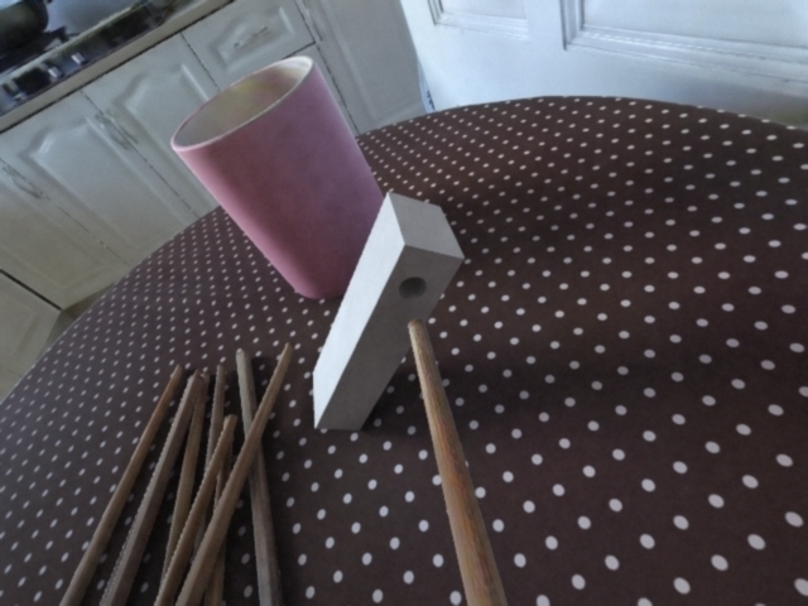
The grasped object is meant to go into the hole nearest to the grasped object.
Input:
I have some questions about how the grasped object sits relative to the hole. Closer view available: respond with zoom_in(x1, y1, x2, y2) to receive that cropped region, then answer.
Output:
zoom_in(340, 200, 530, 390)
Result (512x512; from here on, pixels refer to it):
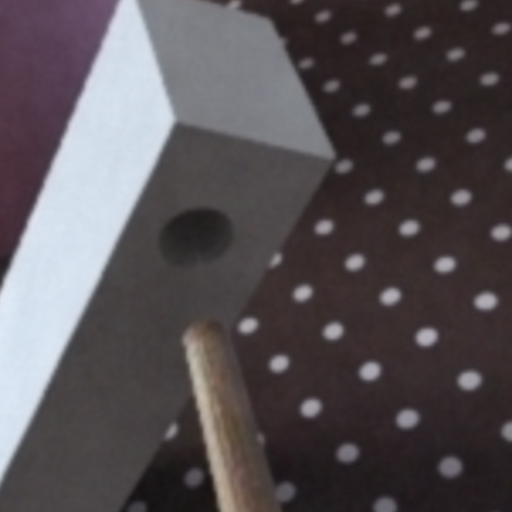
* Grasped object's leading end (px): (205,332)
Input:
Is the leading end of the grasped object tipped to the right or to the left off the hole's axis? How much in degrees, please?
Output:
1° right
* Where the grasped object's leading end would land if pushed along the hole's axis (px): (176,232)
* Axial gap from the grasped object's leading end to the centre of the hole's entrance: 16.3 mm
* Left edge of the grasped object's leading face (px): (183,338)
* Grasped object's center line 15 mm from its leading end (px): (234,444)
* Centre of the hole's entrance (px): (196,238)
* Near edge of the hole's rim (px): (188,210)
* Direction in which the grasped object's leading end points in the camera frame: [-0.17, -0.69, 0.71]
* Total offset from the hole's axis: 2.7 mm
